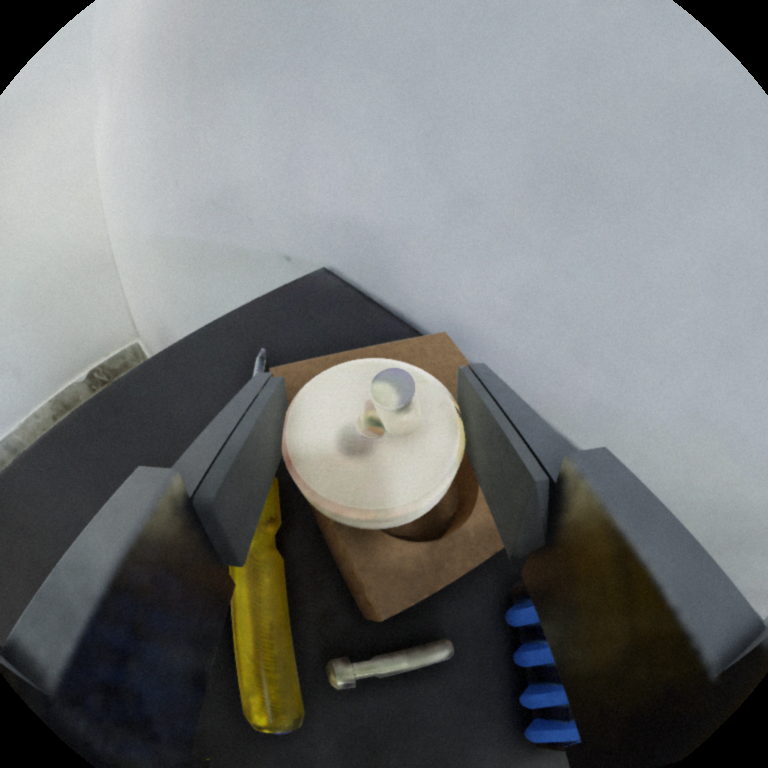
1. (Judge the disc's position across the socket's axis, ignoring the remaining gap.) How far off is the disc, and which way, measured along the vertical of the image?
2.0 mm toward the bottom

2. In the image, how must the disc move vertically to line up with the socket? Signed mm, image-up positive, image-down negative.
+2.0 mm

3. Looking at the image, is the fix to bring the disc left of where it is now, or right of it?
The fix is to bring it right.

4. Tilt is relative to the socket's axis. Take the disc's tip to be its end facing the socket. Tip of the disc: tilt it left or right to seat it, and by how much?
Left by 14°

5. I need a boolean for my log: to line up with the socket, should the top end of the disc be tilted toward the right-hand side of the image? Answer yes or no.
yes

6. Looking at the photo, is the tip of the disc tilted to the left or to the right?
To the right.
